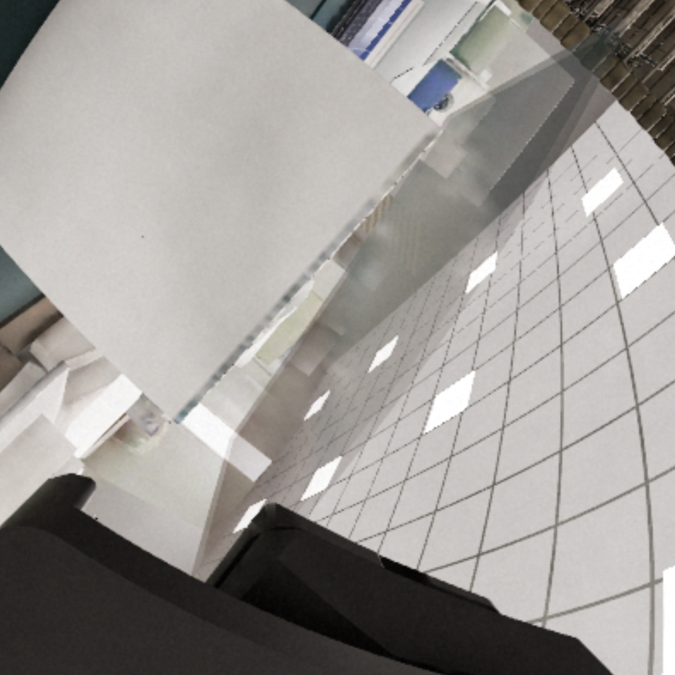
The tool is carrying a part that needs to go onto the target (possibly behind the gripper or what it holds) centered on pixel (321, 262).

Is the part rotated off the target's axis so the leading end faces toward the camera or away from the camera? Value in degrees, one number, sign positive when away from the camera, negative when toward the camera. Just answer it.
-5
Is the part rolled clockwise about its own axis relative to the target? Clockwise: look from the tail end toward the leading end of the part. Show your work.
Across its leading end, its midline runs from [207, 516] to [504, 82]
Matched to the target, that would run from [212, 500] to [516, 77]
So it's rolled about 7° clockwise
Answer: yes
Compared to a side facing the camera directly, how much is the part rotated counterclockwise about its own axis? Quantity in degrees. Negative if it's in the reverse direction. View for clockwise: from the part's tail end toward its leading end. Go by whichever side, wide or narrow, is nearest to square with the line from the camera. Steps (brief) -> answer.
Across its leading end, its midline runs from [207, 516] to [504, 82]
Square to the camera, that would run from [203, 533] to [491, 91]
So it's rolled about 7° counterclockwise
Answer: 7
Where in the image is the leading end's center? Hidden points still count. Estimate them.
[352, 316]
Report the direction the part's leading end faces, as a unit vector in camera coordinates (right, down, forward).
[-0.83, -0.55, -0.07]
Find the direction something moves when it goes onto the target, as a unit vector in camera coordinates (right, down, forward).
[-0.75, -0.66, 0.01]
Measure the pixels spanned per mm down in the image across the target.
2.4
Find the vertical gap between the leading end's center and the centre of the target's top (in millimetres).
23.7 mm
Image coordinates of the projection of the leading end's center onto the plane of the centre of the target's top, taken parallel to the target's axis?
[308, 277]
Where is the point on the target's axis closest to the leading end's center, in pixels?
[363, 299]
